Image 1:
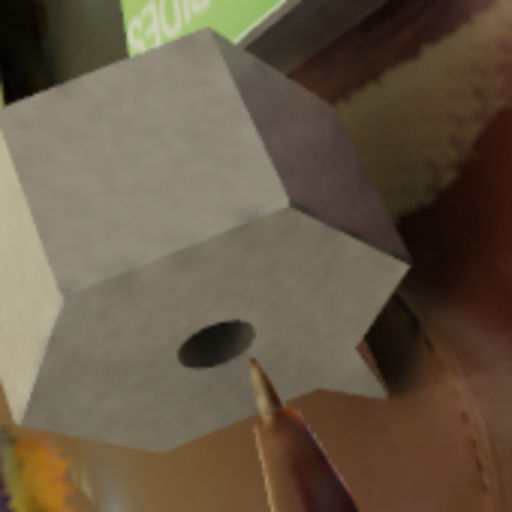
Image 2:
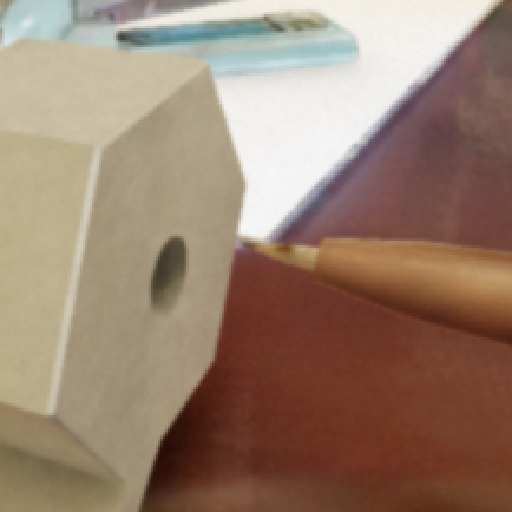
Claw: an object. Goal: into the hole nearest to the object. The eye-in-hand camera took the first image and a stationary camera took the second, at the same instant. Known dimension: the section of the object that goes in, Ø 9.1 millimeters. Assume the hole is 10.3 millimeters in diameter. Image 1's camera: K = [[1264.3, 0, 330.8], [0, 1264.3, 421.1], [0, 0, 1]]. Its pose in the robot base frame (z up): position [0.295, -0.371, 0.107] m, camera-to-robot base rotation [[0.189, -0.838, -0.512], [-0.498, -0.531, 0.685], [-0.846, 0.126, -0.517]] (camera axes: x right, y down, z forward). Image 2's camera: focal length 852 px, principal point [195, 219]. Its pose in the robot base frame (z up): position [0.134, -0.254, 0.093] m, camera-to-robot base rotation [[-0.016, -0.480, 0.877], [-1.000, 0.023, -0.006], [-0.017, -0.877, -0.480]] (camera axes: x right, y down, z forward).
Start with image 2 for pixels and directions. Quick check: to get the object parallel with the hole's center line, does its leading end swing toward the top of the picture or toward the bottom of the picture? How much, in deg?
0°
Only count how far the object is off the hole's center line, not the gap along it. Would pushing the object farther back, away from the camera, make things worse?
Yes
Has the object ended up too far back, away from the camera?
Yes
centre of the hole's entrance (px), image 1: [216, 345]
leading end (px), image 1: [252, 360]
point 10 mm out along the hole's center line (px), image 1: [244, 412]
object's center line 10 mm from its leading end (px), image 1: [282, 433]
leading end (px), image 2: [256, 247]
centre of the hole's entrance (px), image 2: [169, 276]
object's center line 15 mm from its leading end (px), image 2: [374, 271]
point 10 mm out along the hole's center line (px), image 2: [246, 294]
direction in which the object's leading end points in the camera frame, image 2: [-0.91, -0.18, 0.38]
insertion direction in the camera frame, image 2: [-0.91, -0.18, 0.37]
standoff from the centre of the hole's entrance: 8.0 mm
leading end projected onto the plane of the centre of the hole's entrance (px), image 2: [197, 235]
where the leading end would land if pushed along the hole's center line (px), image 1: [228, 305]
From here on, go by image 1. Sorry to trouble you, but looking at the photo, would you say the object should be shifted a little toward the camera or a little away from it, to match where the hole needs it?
away
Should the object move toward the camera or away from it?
away
